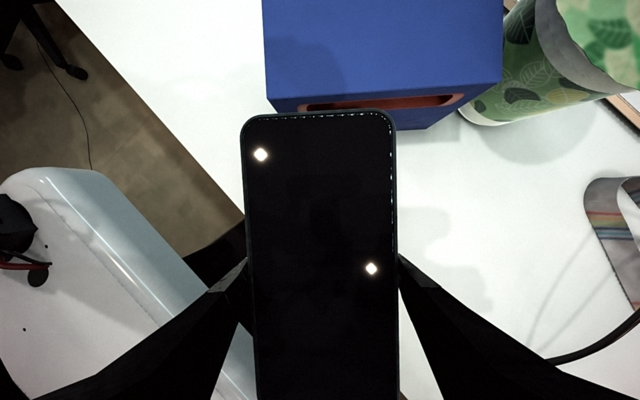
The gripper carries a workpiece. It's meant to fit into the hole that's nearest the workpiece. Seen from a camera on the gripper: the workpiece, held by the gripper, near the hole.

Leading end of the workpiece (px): (315, 113)
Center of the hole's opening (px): (375, 105)
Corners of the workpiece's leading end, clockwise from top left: (249, 113), (382, 105), (377, 112), (256, 119)
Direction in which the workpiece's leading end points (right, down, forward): [-0.04, -1.00, -0.06]
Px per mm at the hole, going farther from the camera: 0.7
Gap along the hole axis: 0.0089 m
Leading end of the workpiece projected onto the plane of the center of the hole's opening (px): (315, 95)
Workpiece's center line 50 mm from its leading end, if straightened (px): (319, 208)
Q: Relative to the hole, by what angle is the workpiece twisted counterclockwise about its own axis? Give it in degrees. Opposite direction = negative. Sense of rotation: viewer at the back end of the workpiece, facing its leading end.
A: -2
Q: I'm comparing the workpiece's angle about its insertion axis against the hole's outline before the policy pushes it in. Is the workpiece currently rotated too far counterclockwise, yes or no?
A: No.
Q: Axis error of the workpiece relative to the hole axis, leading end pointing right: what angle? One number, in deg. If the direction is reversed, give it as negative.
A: 0
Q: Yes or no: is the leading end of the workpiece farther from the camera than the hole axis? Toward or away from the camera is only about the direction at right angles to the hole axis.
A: No
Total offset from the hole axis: 0.0389 m
